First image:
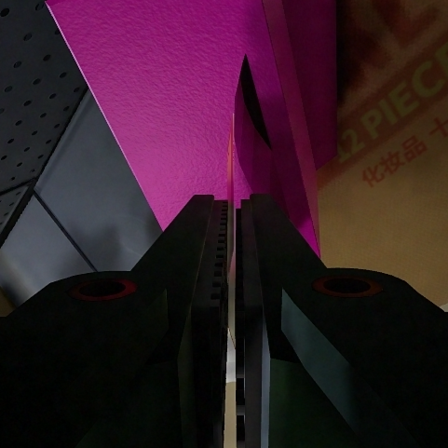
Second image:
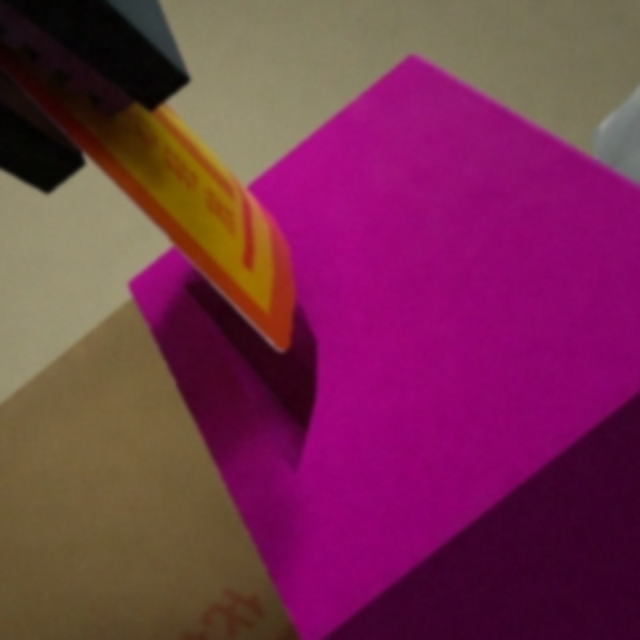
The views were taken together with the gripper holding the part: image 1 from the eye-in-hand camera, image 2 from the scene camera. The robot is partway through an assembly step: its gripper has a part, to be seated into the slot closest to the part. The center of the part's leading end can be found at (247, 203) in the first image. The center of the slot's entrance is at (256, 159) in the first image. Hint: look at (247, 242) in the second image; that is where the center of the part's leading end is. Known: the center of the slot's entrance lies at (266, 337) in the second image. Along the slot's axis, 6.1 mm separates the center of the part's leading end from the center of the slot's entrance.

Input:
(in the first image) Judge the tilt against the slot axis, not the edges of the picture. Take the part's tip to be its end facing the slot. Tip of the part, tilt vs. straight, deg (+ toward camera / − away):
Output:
-4°
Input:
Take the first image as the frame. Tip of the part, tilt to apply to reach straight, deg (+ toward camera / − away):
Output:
4°
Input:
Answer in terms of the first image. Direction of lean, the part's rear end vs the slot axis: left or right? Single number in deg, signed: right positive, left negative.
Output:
3
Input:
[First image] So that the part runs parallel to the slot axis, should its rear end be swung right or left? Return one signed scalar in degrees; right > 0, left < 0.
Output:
-3
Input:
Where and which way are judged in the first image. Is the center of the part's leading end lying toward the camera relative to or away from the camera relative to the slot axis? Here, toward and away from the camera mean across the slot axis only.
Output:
Away
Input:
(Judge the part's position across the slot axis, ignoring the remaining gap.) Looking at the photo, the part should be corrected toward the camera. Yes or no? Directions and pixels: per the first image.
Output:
Yes
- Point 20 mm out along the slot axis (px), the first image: (253, 207)
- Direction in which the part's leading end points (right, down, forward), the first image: [0.01, -0.77, 0.63]
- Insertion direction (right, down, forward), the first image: [0.07, -0.81, 0.58]
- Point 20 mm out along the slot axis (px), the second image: (146, 192)
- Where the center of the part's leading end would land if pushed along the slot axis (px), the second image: (281, 283)
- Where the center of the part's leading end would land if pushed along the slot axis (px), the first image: (248, 189)
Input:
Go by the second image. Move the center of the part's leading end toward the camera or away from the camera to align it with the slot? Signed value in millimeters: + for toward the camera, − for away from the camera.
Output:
9
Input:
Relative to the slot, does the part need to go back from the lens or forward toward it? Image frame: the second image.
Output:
Forward toward the lens, 9 mm.
